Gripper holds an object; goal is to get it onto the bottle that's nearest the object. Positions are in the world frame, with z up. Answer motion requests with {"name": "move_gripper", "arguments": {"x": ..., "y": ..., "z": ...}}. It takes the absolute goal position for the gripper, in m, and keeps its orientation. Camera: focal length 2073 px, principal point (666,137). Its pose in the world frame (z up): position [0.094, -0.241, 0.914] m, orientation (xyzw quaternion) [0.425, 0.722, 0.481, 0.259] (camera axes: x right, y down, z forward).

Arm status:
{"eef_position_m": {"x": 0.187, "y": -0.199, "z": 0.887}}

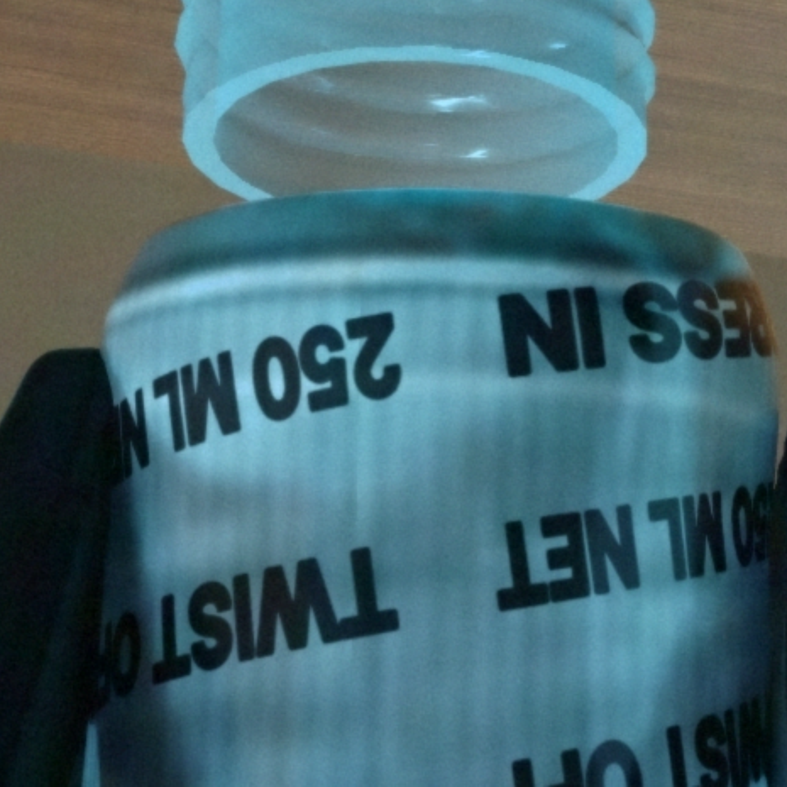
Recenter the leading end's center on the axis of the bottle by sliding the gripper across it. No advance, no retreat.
{"name": "move_gripper", "arguments": {"x": 0.187, "y": -0.201, "z": 0.887}}
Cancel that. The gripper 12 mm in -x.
{"name": "move_gripper", "arguments": {"x": 0.175, "y": -0.199, "z": 0.887}}
